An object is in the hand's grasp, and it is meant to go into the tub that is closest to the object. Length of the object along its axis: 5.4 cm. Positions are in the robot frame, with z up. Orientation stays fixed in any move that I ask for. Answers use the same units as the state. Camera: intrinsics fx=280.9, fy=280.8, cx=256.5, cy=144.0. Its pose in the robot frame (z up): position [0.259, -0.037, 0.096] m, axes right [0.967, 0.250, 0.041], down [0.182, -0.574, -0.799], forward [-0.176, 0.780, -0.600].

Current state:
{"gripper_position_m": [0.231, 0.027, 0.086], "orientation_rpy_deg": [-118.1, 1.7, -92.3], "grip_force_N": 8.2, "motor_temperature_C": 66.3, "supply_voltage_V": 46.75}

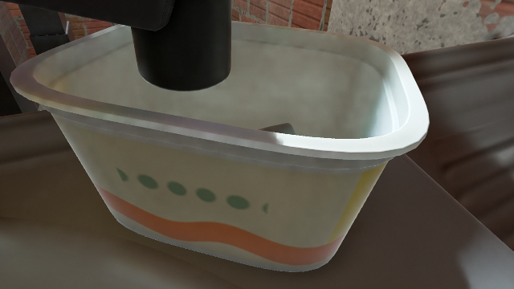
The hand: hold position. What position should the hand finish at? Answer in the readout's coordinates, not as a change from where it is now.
[0.231, 0.027, 0.086]

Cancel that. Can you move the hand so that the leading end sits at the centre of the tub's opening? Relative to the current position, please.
[0.005, 0.024, -0.004]
